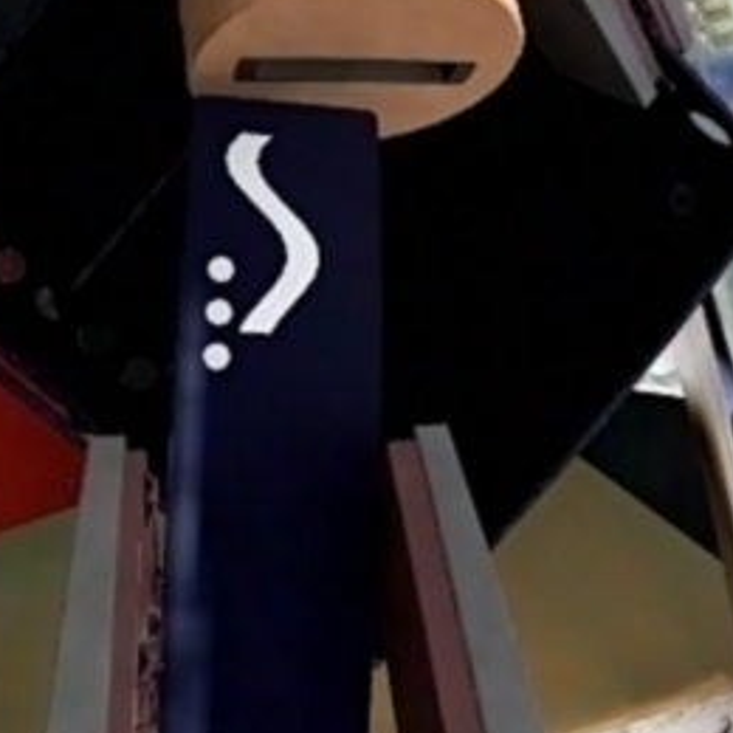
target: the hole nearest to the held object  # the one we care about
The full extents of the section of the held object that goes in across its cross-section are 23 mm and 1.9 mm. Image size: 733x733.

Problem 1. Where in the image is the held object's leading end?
(285, 103)
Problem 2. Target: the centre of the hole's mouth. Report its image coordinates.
(358, 70)
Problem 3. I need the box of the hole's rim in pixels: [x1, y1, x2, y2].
[253, 59, 459, 82]
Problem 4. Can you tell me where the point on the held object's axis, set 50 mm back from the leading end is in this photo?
(273, 524)
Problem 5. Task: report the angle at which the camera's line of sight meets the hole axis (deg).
61°
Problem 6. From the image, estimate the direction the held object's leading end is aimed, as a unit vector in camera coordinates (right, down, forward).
[0.04, -0.95, 0.31]
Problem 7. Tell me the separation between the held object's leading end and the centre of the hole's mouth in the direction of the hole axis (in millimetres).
5 mm
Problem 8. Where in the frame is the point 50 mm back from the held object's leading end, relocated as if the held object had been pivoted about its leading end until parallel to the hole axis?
(334, 521)
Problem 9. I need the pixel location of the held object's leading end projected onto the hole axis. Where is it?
(363, 105)
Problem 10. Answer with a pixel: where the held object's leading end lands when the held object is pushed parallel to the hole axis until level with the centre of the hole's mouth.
(281, 68)
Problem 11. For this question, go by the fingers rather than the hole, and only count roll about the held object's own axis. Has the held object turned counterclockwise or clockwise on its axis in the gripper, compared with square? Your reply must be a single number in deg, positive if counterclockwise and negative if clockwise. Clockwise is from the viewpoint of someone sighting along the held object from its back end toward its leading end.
-5
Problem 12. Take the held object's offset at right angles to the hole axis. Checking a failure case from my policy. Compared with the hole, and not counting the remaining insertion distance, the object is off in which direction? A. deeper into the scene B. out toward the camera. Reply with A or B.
B
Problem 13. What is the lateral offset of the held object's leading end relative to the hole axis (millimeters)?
10 mm
